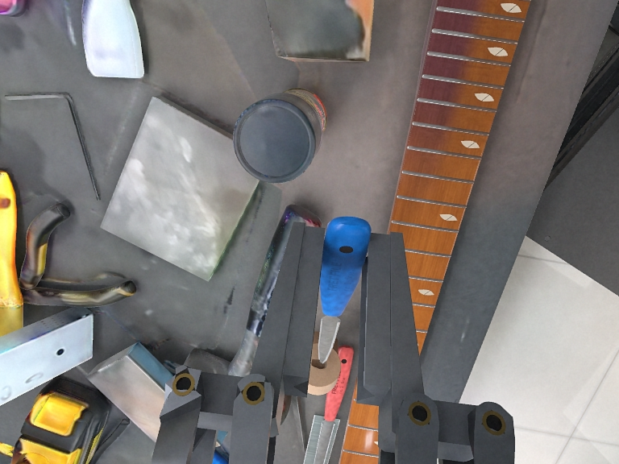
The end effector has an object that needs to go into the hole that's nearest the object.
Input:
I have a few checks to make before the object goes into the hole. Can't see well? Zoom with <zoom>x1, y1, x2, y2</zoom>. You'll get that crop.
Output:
<zoom>260, 300, 360, 400</zoom>
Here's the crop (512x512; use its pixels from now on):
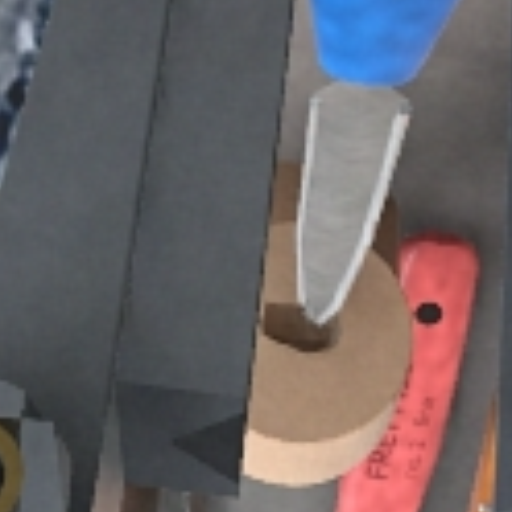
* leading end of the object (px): (317, 320)
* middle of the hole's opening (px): (301, 329)
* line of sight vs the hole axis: 18.4°
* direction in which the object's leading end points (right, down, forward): [-0.02, 0.52, 0.85]
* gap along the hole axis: 4.8 mm
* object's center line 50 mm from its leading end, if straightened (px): (343, 194)
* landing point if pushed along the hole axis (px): (315, 331)
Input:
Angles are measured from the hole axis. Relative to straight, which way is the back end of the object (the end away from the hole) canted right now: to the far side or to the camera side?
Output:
Camera side
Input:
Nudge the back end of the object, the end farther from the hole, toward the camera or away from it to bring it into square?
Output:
Away from it
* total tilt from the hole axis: 5.0°
